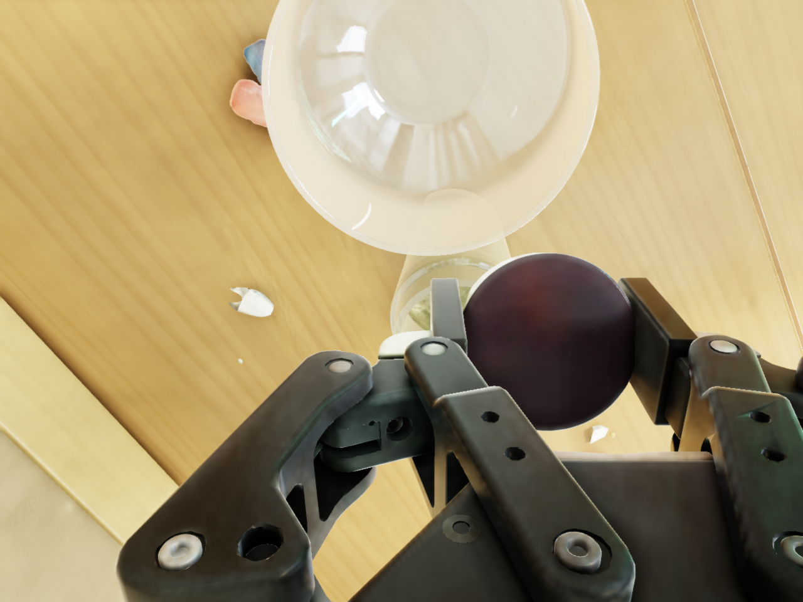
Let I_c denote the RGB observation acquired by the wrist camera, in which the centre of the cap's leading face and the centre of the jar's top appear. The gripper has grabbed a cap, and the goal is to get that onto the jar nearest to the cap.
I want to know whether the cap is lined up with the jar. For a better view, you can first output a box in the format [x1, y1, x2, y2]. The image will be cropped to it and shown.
[340, 90, 780, 530]
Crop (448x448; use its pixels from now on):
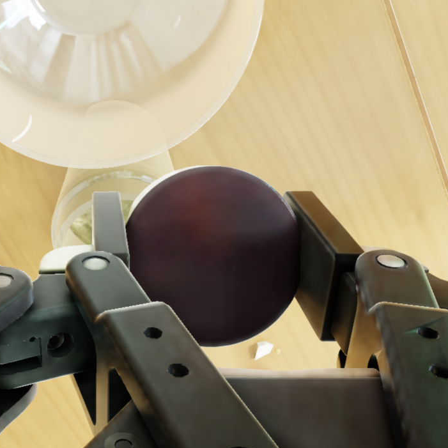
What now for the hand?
Tilt the cap's rear end 5 degrees left and 21 degrees to the far side, pivoting on its leading end. Move the cap 21.3 mm left and 3.6 mm to the far side. Then slide it straight on.
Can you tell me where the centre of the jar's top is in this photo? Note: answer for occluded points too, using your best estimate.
[122, 254]
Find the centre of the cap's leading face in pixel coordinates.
[202, 251]
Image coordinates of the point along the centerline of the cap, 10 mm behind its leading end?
[210, 256]
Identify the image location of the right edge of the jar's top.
[190, 242]
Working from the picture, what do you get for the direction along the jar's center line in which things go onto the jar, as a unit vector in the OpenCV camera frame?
[0.05, -0.44, 0.90]
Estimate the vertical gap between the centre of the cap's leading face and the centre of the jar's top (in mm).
12.1
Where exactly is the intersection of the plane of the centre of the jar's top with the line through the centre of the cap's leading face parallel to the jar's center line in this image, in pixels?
[195, 229]
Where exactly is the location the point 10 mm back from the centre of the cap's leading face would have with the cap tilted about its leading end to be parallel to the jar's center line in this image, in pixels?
[209, 271]
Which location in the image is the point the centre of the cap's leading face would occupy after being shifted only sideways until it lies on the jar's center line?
[124, 277]
